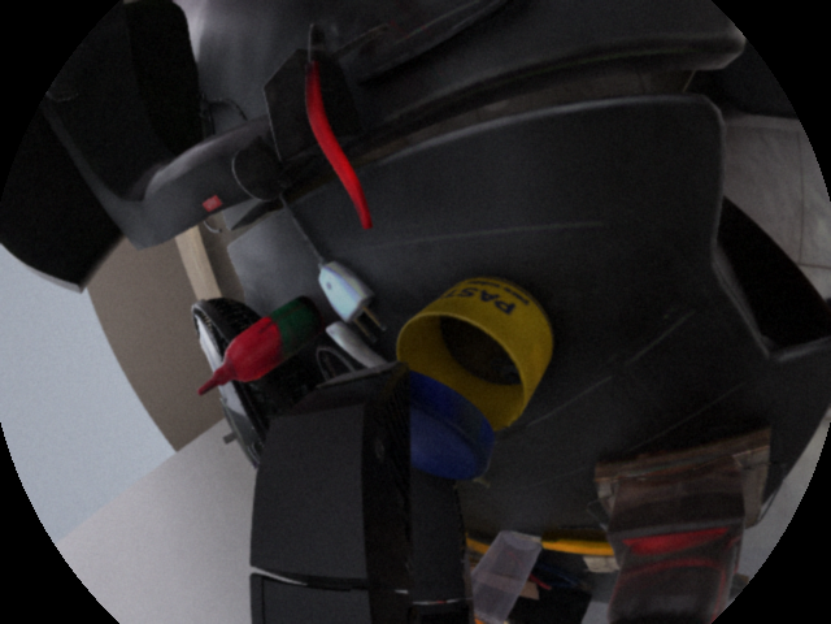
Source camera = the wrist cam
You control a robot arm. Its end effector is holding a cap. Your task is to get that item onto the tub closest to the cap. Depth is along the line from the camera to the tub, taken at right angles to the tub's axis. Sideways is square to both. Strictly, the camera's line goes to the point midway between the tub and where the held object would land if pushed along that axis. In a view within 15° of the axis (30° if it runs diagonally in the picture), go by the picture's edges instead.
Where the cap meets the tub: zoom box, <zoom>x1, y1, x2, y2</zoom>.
<zoom>330, 260, 580, 510</zoom>
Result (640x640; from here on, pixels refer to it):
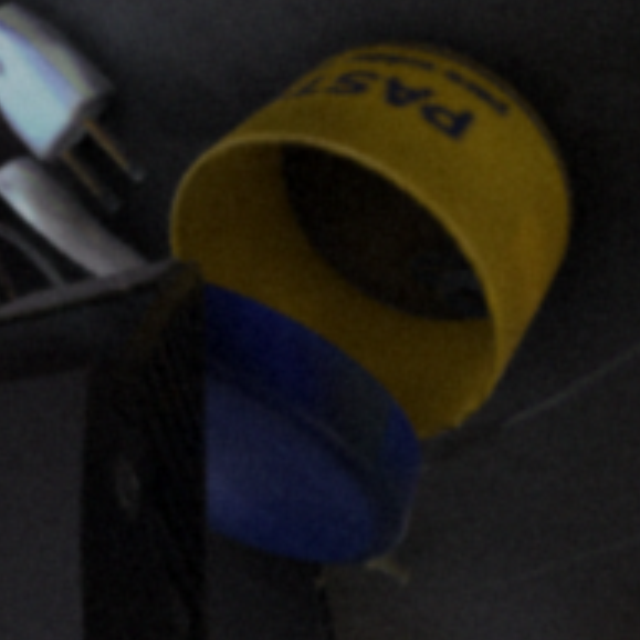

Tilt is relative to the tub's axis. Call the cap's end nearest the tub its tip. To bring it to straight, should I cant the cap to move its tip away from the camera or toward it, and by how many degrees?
Tip away from the camera, 5°

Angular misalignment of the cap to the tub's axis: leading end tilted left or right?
left

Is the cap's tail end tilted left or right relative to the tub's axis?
right

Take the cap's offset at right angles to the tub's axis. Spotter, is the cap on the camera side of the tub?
No

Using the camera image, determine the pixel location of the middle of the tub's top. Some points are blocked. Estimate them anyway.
(319, 306)

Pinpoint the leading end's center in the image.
(240, 403)

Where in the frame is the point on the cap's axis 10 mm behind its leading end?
(214, 448)

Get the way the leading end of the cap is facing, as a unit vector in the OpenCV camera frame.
[0.46, -0.59, 0.66]

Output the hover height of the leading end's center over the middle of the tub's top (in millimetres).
14.8 mm

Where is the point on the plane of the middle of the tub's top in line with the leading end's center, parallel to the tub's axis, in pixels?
(284, 350)
